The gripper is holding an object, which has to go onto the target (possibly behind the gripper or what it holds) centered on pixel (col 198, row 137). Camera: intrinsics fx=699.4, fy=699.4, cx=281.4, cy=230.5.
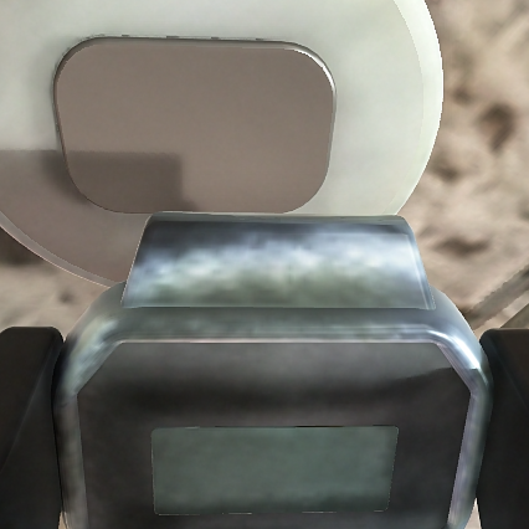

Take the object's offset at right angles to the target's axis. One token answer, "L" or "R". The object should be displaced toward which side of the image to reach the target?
L
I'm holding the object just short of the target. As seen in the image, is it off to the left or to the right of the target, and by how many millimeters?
To the right, 7.0 mm
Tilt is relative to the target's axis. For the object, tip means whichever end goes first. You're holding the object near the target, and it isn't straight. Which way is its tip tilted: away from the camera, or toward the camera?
away
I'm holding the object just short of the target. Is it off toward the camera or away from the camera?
It's off away from the camera.
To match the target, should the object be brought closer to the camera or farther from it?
Closer
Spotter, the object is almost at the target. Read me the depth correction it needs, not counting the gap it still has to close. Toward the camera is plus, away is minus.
+9.7 mm
